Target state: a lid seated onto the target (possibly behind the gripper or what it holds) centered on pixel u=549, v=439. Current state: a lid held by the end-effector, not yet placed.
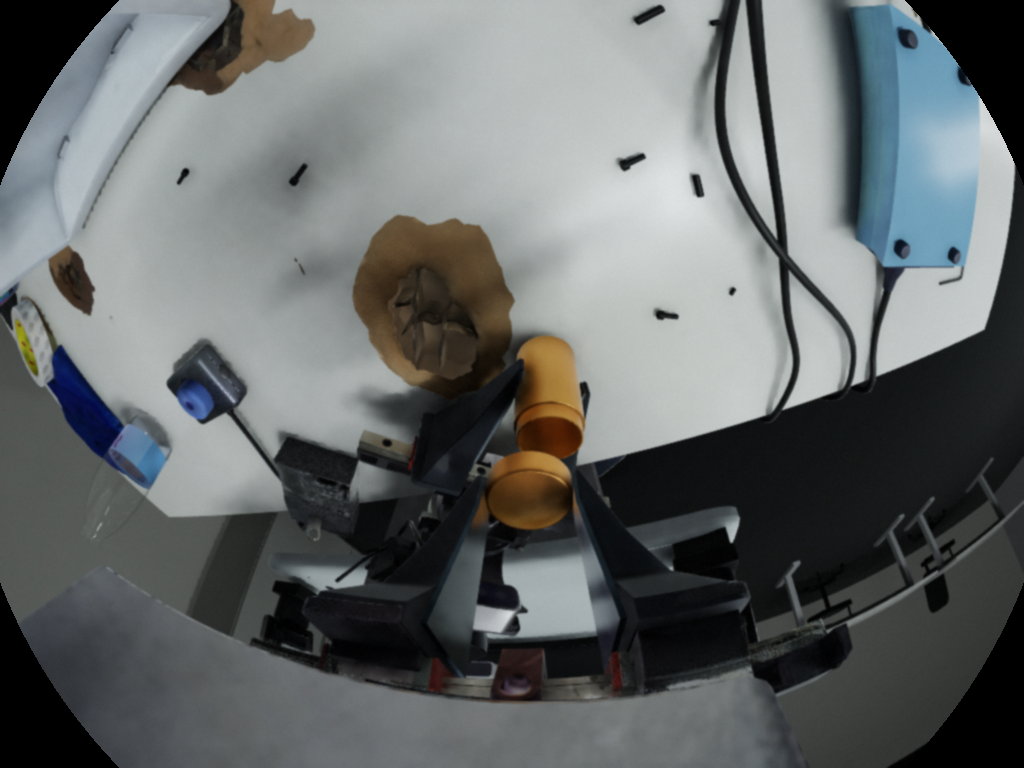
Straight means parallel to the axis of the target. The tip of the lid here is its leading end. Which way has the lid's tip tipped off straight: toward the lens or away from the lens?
Away from the lens, by 12.2°.
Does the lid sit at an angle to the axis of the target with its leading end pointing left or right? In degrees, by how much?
0.7° left
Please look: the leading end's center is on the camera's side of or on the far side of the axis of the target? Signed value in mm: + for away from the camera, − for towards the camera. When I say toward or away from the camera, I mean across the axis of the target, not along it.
-5.4
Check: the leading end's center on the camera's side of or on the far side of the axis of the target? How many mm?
5.4 mm to the camera's side
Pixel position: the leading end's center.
(529, 484)
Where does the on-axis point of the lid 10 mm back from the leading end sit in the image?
(529, 502)
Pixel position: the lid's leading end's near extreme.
(528, 450)
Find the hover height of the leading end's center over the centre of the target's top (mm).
27.7
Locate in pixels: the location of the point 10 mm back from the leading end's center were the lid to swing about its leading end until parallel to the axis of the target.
(529, 505)
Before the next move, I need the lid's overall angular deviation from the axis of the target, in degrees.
12.3
